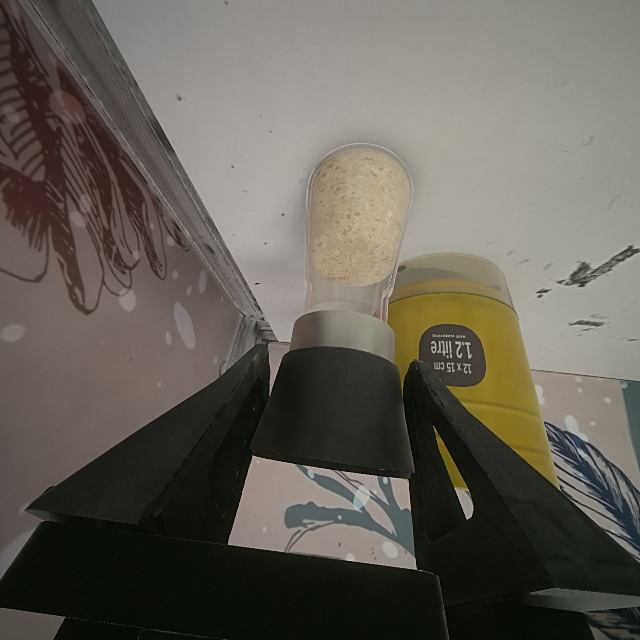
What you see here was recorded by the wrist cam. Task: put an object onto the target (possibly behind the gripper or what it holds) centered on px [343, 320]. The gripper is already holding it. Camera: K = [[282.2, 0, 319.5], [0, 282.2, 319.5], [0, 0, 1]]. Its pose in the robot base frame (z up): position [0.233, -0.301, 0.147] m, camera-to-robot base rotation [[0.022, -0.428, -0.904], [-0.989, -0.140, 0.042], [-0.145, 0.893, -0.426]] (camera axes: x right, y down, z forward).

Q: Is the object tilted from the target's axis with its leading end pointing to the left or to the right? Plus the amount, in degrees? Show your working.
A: Leading end at [343, 333]
50 mm back along its center line: [331, 449]
If it were straight, that would be at [329, 449]
The difference has a component of 2.0 px to the right
At about 2.55 px/mm, that's 2.0 / 2.55 = 0.8 mm
Its back end leans asin(0.8 / 50) = 1° that way, so its leading end points to the left
Answer: Left, 1°

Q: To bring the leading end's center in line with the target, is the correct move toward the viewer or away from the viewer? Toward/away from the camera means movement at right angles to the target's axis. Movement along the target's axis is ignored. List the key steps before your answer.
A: Leading end at [343, 333], target at [343, 320]
Gap along the axis ≈ 5.8 mm
Pushed straight on, it lands at [344, 322]
Its miss has a component of 1.6 px away from the viewer
Scale that way ≈ 0.91 px/mm
Offset = 1.6 / 0.91 = 1.8 mm
Answer: Toward

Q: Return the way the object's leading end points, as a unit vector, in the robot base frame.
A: [0.00, 0.02, -1.00]

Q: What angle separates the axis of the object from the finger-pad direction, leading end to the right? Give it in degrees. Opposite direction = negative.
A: 1

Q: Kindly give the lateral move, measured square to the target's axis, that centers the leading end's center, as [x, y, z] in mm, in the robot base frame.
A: [1.8, 0.5, 0.0]

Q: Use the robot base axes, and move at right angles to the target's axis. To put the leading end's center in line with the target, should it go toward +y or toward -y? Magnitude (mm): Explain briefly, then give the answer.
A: Move to the right ≈ -0.4 mm, along [0.05, -1.00, 0.00]
Move away from the viewer ≈ -1.8 mm, along [-1.00, -0.05, 0.00]
y: -0.4 × -1.0 + -1.8 × -0.05 = 0.5 mm
Answer: +y, 0.5 mm
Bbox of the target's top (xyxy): [301, 298, 387, 337]
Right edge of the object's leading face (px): [393, 338]
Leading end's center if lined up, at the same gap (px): [342, 331]
